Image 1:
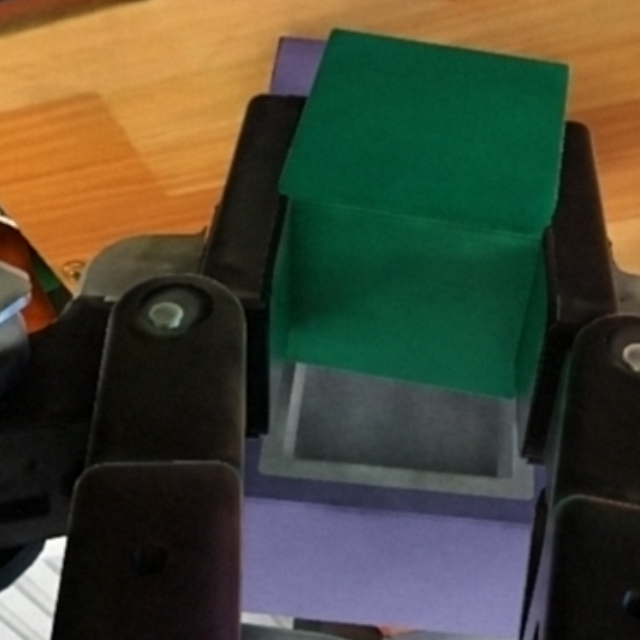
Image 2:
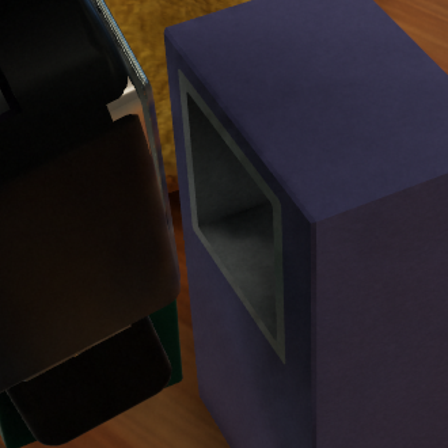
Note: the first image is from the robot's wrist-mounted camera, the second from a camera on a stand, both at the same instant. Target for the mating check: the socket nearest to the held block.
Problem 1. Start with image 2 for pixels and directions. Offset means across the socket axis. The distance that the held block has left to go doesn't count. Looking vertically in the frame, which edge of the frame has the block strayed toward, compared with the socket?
The bottom edge
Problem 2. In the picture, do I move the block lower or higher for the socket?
Move it higher in the picture.
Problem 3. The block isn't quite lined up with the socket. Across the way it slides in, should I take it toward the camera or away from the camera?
toward
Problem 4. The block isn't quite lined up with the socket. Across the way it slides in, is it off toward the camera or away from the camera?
away
